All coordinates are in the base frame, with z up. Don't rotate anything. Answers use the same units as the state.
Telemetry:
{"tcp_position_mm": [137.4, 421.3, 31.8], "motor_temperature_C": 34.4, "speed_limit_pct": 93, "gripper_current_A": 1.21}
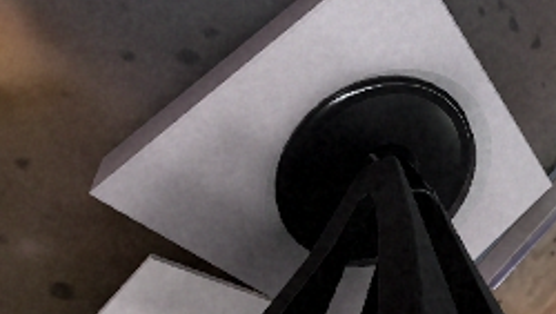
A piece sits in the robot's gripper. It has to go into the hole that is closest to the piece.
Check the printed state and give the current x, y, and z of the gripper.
[137.4, 421.3, 31.8]

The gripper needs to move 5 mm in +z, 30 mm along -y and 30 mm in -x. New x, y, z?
[107.4, 391.3, 36.8]

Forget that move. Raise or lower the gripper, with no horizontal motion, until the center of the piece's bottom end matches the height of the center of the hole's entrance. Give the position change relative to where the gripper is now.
[0.0, 0.0, -0.7]

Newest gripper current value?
1.21 A
